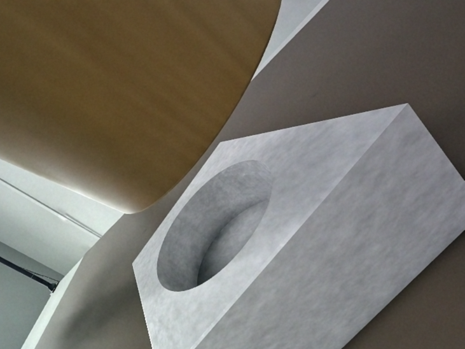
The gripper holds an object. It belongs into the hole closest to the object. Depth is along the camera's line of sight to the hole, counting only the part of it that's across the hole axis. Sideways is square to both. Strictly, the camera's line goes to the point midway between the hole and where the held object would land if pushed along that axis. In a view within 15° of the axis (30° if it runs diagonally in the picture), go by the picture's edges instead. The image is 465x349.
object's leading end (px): [170, 109]
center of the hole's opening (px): [202, 223]
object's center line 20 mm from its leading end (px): [120, 74]
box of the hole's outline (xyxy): [156, 160, 272, 291]
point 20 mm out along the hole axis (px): [175, 204]
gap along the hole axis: 54 mm
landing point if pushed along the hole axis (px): [270, 197]
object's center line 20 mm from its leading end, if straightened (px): [123, 68]
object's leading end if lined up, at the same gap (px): [125, 167]

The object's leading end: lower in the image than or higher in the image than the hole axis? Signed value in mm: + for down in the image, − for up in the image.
-29

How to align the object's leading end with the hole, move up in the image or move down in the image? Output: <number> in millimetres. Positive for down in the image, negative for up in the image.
29

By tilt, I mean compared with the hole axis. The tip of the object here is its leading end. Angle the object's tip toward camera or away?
toward

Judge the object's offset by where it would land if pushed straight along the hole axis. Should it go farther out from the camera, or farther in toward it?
Farther out from the camera, 32 mm.

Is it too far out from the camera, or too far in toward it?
Too far in toward the camera, 32 mm.

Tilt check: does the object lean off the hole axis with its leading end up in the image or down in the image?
up

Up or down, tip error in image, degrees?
Up 6°
